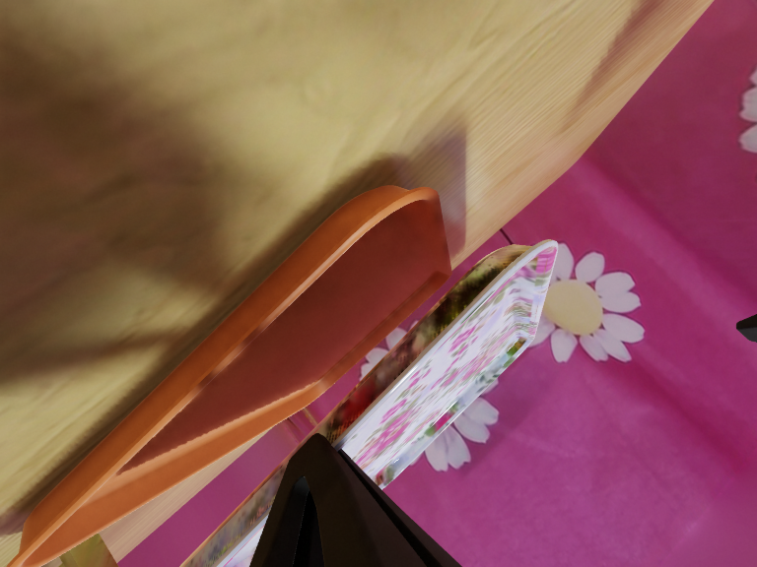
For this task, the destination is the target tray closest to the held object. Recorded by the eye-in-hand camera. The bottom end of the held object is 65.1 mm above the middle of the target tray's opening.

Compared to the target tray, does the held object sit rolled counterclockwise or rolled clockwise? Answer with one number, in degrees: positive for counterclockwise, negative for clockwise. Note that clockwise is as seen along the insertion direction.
-1.8
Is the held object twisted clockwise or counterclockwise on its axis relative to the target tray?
clockwise
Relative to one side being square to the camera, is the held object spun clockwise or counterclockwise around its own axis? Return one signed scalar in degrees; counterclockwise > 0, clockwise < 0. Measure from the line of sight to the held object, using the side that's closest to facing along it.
14.2
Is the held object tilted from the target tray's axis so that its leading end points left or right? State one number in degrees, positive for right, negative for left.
0.3
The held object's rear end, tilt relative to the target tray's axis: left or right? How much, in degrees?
left, 0.3°
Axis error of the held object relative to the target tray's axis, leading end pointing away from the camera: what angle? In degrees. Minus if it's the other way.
15.1
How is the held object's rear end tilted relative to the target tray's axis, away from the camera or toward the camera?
toward
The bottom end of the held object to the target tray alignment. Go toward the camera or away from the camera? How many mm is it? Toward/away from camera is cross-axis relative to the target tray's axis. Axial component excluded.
Can't tell exactly from this view: probably between 8.0 mm toward and 14.0 mm away. I'd look again from closer, or from another side.
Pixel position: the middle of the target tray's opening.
[337, 356]
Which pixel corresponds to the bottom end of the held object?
[413, 410]
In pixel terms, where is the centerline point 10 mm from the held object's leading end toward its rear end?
[423, 422]
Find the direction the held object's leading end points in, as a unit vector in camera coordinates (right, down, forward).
[-0.62, -0.63, 0.46]
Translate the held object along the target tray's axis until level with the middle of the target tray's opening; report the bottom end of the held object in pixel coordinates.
[356, 340]
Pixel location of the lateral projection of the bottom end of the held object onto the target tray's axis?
[394, 428]
